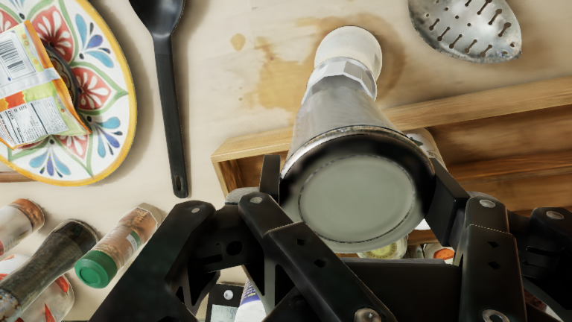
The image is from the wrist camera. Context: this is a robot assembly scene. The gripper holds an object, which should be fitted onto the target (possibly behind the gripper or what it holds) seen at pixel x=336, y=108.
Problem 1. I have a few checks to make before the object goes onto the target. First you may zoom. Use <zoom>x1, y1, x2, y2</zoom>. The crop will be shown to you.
<zoom>260, 30, 450, 220</zoom>
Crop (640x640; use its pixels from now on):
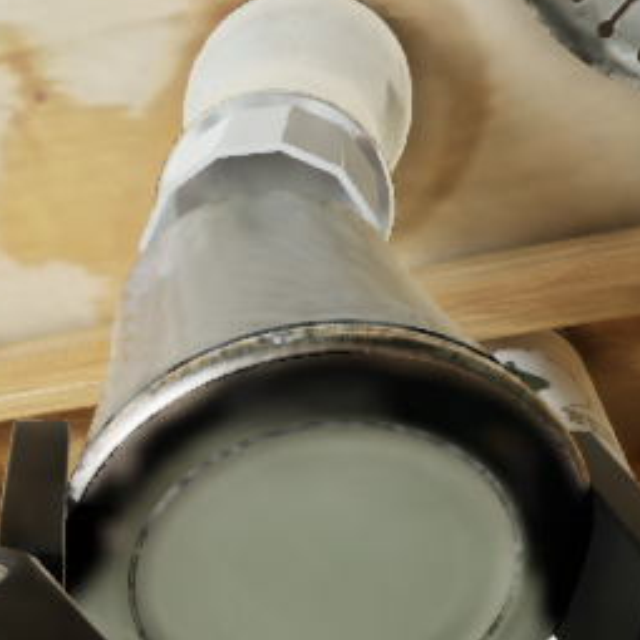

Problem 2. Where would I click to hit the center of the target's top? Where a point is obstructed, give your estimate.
[259, 263]

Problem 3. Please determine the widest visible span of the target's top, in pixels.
243 px

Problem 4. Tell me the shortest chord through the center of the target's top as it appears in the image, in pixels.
233 px

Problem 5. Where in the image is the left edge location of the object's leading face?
[114, 311]

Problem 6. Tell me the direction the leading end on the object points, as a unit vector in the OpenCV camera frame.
[0.00, -0.57, 0.82]

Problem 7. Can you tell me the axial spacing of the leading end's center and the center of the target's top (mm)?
17.1 mm

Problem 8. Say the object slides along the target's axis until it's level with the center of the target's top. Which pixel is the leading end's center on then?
[268, 294]

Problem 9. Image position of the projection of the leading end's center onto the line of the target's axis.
[251, 295]

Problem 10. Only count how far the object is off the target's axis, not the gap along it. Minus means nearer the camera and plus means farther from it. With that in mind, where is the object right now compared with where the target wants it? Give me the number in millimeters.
+5.0 mm

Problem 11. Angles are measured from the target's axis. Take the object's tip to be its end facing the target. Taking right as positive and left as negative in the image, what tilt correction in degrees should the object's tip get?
13°

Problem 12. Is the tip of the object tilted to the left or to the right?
The tip is tilted to the left.

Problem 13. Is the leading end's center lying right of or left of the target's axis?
Right

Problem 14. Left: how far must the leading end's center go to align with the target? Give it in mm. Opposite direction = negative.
2.7

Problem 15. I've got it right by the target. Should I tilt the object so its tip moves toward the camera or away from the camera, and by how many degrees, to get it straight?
Tip away from the camera, 7°

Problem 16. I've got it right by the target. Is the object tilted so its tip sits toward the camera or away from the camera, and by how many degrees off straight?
Tip toward the camera, 7°
